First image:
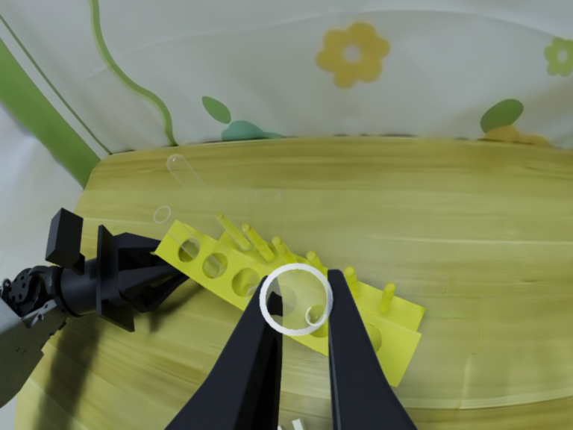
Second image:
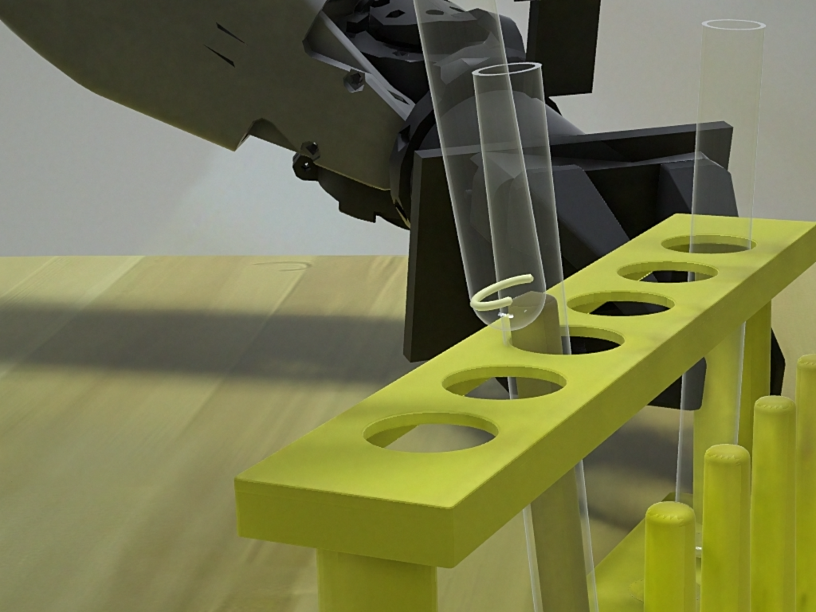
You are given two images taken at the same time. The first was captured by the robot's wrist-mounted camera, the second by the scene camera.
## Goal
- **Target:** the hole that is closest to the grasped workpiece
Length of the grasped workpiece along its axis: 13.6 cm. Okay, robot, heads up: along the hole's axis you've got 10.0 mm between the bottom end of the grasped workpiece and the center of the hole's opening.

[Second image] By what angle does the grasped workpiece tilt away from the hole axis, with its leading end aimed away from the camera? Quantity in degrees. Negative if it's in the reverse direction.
8

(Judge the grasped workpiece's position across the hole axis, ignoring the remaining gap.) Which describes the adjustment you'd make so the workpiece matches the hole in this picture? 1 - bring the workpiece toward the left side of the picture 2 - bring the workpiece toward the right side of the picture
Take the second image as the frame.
1

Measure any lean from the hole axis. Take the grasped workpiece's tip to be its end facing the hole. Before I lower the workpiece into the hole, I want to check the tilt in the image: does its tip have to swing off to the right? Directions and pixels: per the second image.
No

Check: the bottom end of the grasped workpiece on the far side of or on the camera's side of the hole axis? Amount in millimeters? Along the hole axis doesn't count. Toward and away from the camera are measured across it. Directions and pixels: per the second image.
Far side, 2 mm

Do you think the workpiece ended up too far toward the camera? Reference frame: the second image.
No
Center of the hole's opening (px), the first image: (321, 320)
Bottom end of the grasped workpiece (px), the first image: (316, 315)
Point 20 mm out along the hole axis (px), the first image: (316, 315)
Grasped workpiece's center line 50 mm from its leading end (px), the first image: (313, 312)
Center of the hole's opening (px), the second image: (504, 382)
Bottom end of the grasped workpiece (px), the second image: (514, 327)
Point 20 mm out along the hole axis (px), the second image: (503, 276)
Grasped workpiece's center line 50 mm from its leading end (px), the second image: (466, 66)
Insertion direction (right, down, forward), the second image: [0.02, 0.97, 0.24]
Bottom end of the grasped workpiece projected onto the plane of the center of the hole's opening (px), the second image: (514, 379)
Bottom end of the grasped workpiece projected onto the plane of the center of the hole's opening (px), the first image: (318, 318)

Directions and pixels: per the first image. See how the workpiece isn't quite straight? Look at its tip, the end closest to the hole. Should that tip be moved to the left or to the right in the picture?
Right

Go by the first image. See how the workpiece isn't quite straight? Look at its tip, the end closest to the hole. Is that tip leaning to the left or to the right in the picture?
Left
